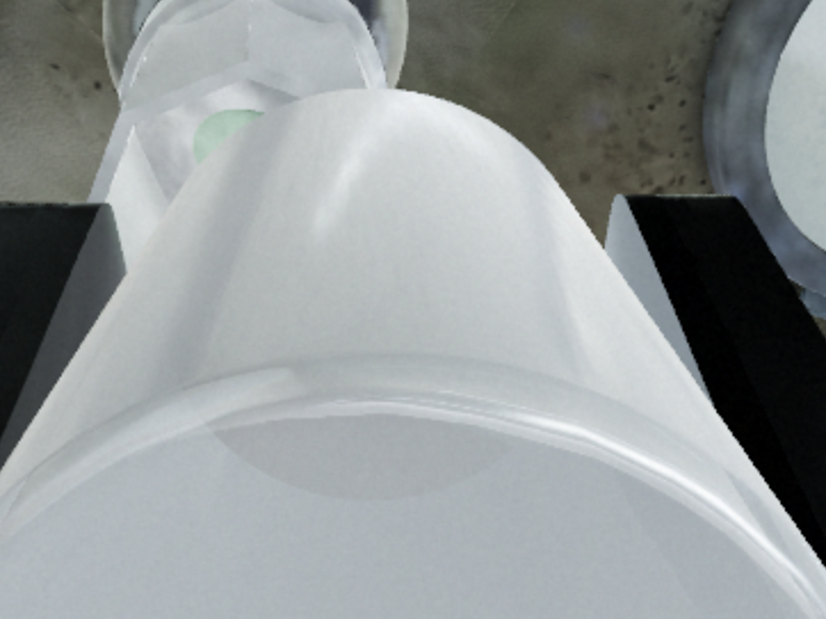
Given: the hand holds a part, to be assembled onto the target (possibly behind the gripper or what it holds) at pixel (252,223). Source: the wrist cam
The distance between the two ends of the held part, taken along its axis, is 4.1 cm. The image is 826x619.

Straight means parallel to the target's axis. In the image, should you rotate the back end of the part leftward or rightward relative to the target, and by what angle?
Rightward, 5.8°
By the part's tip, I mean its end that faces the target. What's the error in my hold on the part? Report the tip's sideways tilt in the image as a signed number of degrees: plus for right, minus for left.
5.8°
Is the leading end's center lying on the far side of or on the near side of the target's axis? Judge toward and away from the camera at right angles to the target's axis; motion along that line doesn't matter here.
Far side
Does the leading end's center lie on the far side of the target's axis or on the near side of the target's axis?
Far side
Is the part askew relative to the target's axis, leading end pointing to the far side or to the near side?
Far side
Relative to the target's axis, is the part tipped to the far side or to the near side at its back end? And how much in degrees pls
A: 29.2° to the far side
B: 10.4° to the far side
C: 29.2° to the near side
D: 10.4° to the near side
D
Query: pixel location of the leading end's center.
x=370, y=308
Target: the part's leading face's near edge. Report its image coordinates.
x=358, y=88
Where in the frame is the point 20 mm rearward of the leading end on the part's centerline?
x=372, y=463
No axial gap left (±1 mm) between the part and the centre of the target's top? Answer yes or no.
No
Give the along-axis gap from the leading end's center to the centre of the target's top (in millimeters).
9.8
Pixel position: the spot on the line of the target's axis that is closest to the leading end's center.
x=250, y=284
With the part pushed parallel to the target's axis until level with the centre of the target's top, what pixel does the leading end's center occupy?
x=357, y=245
